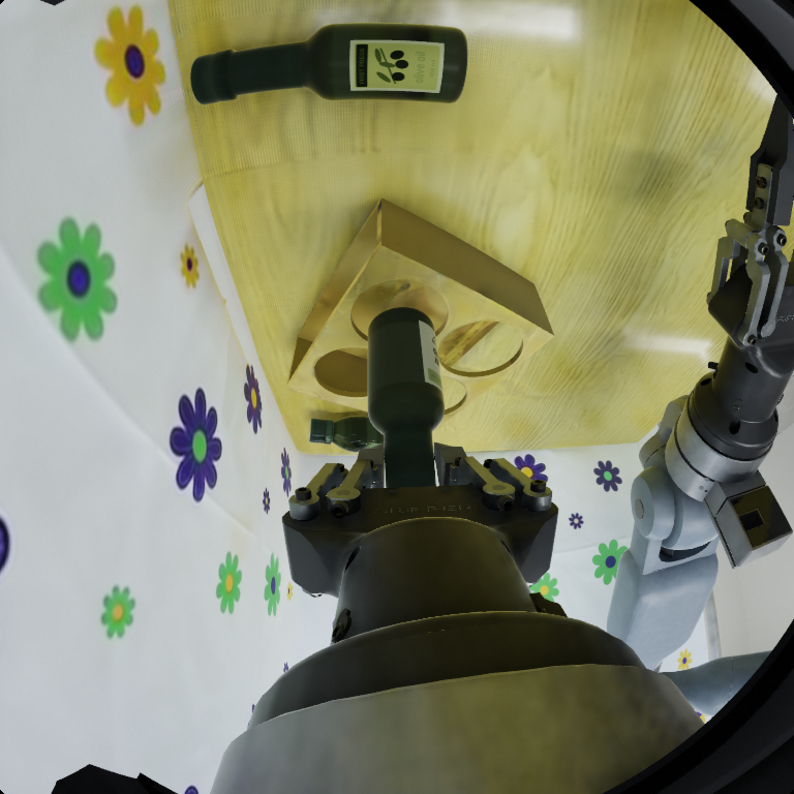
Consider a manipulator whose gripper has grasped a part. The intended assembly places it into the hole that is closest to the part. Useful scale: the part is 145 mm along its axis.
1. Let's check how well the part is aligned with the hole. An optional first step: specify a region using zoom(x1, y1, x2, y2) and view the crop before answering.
zoom(190, 200, 550, 560)
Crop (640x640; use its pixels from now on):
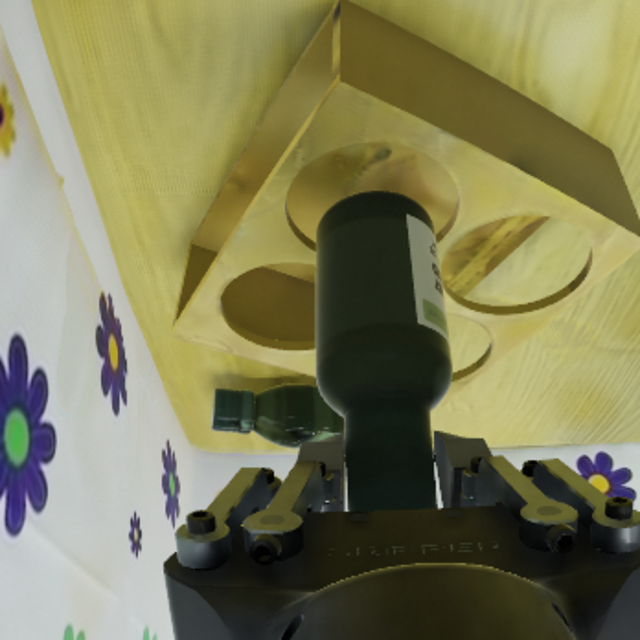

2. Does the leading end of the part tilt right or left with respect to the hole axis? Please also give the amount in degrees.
Left, 0.6 degrees

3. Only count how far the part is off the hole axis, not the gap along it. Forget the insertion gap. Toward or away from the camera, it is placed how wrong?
Too far away from the camera

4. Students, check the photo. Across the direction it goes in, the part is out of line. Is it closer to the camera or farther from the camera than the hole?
Farther

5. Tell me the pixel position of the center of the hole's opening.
(372, 209)

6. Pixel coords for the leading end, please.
(374, 226)

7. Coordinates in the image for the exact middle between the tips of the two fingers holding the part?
(387, 440)

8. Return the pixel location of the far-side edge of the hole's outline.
(375, 265)

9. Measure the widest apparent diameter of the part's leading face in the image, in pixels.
108 px

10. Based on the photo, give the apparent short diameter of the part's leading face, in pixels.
72 px

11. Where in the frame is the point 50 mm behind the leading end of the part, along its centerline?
(381, 329)

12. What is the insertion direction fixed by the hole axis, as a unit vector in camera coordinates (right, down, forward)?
[-0.03, -0.84, 0.55]

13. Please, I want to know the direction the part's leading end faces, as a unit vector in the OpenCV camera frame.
[-0.04, -0.85, 0.53]

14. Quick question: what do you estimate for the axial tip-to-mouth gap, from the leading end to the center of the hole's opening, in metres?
0.0028 m

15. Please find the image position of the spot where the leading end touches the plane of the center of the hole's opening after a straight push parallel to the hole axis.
(374, 221)

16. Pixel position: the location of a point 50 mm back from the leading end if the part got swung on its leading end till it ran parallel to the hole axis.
(379, 328)
